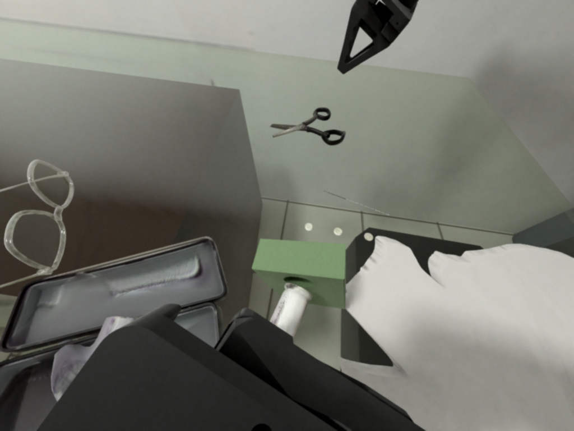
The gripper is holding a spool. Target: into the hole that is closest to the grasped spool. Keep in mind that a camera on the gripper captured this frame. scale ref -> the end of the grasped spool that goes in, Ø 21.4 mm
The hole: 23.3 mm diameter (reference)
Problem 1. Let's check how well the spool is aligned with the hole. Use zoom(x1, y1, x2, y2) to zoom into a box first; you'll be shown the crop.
zoom(240, 250, 340, 350)
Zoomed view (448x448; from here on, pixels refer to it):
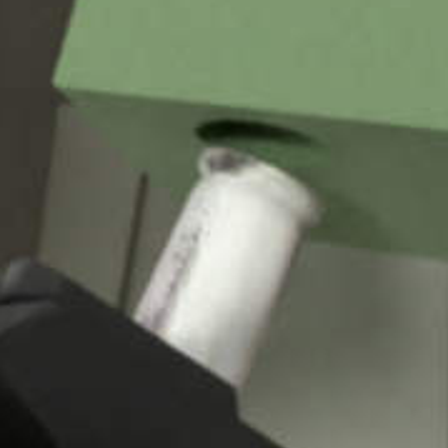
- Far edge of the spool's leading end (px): [263, 187]

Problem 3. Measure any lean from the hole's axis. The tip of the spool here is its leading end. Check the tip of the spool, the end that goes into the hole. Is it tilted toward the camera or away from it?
Toward the camera

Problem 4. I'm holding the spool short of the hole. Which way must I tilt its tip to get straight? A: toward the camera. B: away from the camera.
B
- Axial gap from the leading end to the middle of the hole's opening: 4.7 mm
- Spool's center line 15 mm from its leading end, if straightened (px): [249, 274]
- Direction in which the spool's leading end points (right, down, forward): [0.43, -0.79, 0.45]
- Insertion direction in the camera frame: [0.19, -0.82, 0.54]
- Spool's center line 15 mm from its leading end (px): [226, 267]
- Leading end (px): [264, 176]

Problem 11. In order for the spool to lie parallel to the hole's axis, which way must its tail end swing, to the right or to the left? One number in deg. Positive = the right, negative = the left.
14.4

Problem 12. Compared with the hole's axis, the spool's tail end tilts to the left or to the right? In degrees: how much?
14.4 degrees left
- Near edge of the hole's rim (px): [266, 124]
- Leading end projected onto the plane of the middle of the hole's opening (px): [268, 147]
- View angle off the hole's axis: 74.8 degrees

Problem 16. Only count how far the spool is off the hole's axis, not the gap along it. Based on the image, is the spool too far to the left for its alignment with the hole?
No

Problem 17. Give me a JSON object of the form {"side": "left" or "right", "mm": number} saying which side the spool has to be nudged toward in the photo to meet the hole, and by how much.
{"side": "left", "mm": 0.9}
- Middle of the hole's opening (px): [263, 144]
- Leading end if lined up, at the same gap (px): [259, 173]
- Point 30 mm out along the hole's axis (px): [232, 347]
